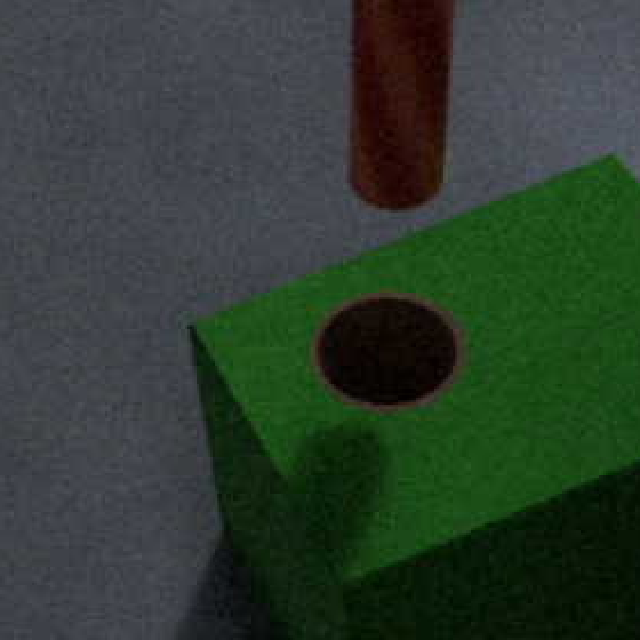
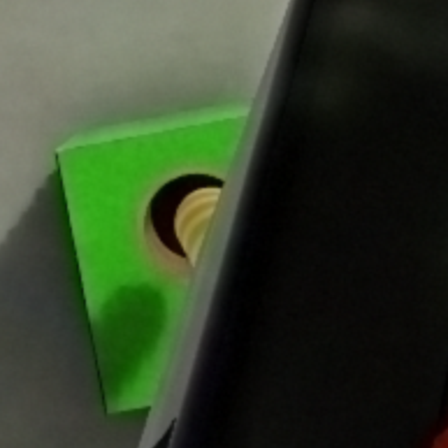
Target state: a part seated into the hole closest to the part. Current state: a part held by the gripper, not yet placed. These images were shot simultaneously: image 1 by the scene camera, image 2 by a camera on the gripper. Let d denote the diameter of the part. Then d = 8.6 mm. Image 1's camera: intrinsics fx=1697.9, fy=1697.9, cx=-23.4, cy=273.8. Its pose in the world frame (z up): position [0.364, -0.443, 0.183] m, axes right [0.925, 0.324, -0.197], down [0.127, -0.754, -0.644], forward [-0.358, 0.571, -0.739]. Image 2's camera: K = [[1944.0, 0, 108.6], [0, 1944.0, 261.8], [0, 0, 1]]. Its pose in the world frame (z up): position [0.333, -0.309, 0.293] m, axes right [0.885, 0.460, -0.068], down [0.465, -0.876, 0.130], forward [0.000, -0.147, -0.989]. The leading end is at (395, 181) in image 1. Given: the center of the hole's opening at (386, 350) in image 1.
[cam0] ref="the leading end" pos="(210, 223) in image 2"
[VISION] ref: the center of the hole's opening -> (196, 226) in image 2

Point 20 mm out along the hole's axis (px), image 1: (382, 218)
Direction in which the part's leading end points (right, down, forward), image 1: [0.14, 0.70, 0.70]
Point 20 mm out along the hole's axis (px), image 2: (192, 245)
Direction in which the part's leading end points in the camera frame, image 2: [0.00, -0.07, 1.00]
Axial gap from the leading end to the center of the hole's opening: 21.5 mm
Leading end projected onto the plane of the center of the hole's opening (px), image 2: (213, 205)
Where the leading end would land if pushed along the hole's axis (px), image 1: (398, 324)
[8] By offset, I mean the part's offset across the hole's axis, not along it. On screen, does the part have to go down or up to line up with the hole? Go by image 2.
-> Down
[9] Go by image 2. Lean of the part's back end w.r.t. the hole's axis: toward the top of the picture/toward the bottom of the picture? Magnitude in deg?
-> Up, 3°
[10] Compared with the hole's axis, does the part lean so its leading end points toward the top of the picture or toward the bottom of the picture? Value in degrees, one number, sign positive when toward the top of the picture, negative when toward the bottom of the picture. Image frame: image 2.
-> -3
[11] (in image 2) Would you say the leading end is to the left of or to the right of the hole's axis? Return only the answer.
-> Right
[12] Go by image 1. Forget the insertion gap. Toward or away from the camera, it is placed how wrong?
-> Too far away from the camera
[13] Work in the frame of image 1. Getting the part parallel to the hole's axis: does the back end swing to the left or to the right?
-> Left
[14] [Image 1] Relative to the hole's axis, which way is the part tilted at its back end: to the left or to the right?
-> Right
